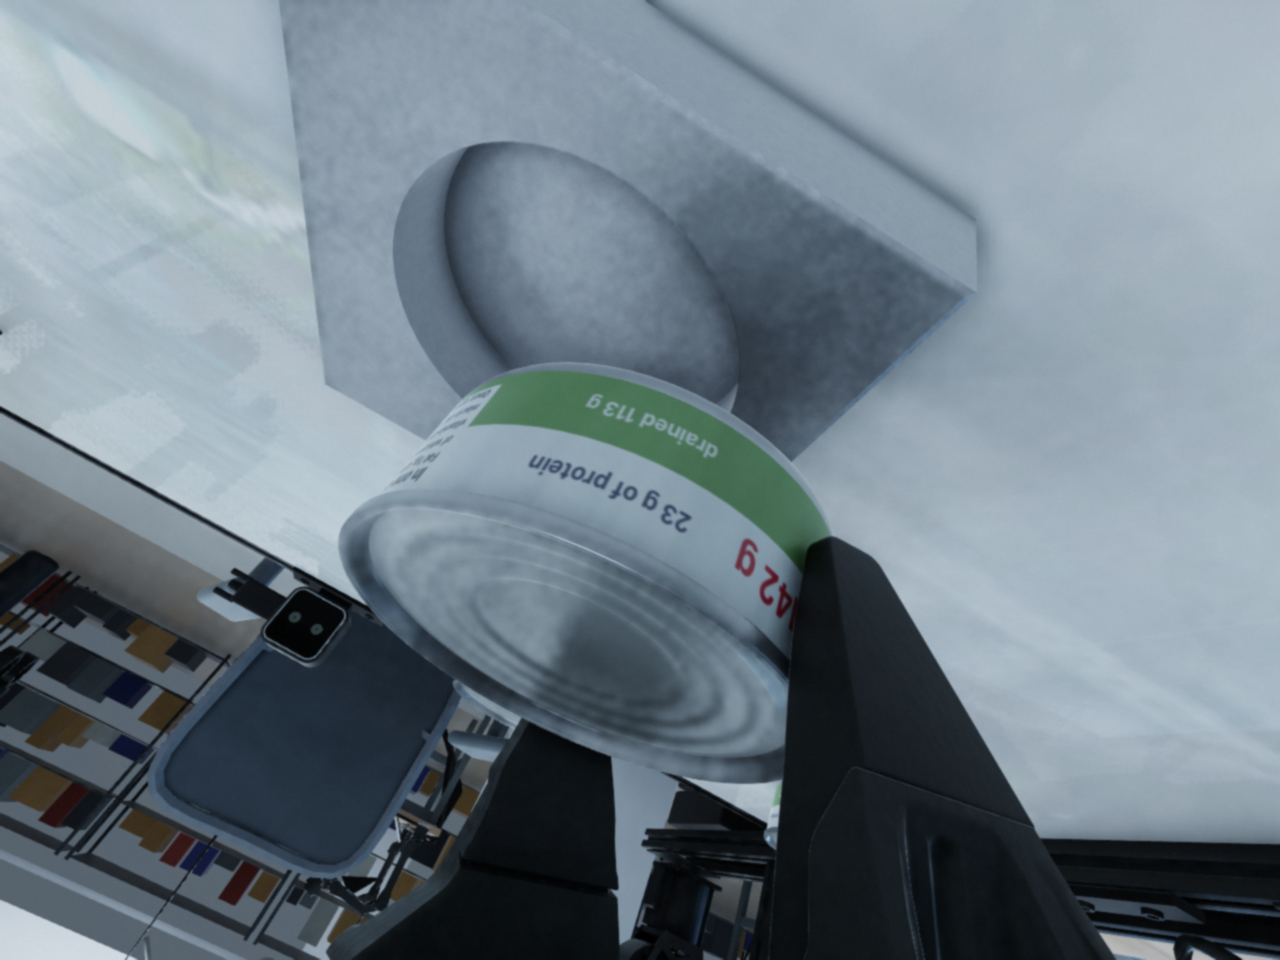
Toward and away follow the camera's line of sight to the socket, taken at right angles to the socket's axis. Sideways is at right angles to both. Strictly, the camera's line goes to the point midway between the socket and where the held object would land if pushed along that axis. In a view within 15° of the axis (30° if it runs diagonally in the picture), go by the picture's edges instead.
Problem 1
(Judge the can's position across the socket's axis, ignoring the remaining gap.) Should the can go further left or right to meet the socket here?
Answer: left
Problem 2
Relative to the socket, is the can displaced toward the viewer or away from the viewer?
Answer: Away from the viewer
